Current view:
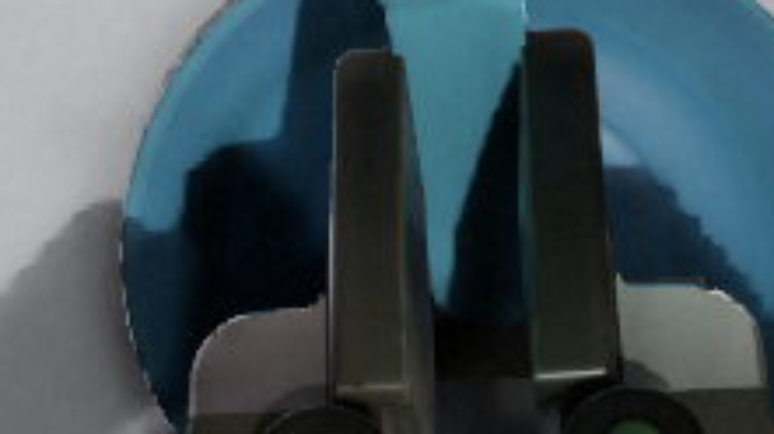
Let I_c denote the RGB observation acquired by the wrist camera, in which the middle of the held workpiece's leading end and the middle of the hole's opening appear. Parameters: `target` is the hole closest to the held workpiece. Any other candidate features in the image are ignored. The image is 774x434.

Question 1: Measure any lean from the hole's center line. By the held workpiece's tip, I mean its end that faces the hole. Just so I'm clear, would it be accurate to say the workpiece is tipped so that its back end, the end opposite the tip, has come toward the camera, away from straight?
Yes
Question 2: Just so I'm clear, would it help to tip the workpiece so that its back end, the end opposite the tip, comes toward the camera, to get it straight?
No
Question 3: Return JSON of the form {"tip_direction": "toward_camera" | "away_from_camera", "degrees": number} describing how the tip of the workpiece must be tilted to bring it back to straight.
{"tip_direction": "toward_camera", "degrees": 4}
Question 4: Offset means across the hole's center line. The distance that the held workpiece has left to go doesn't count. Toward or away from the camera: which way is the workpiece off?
Away from the camera
